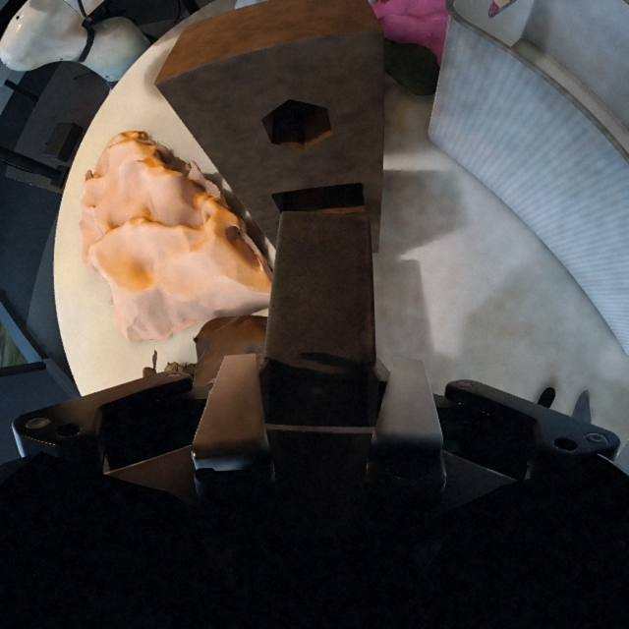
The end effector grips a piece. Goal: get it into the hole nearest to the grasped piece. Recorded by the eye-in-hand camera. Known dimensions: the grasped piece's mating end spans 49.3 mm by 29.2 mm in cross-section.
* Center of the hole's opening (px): (320, 202)
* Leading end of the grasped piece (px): (324, 226)
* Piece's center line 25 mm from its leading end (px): (323, 262)
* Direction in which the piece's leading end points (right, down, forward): [0.05, -0.93, 0.36]
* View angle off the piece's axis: 53°
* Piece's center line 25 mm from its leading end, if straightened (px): (327, 266)
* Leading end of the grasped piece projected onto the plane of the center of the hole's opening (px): (323, 209)
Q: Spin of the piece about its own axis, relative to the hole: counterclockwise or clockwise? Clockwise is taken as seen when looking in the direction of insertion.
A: Clockwise
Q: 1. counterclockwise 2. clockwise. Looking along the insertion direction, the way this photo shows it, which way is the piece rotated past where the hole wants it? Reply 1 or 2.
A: 2
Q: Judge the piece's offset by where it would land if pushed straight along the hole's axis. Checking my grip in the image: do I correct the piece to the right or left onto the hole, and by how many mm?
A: Left, 1.8 mm
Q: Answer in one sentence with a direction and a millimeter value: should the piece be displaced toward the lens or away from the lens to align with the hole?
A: It should be displaced 8.3 mm toward the lens.
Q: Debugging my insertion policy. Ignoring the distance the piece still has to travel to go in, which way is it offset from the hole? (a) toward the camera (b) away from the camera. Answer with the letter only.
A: b
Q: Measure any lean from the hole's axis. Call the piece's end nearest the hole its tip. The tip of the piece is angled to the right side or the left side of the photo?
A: It is angled to the right side.
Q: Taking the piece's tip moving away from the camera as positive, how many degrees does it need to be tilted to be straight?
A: -9°
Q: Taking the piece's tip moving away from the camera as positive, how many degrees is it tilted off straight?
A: 9°
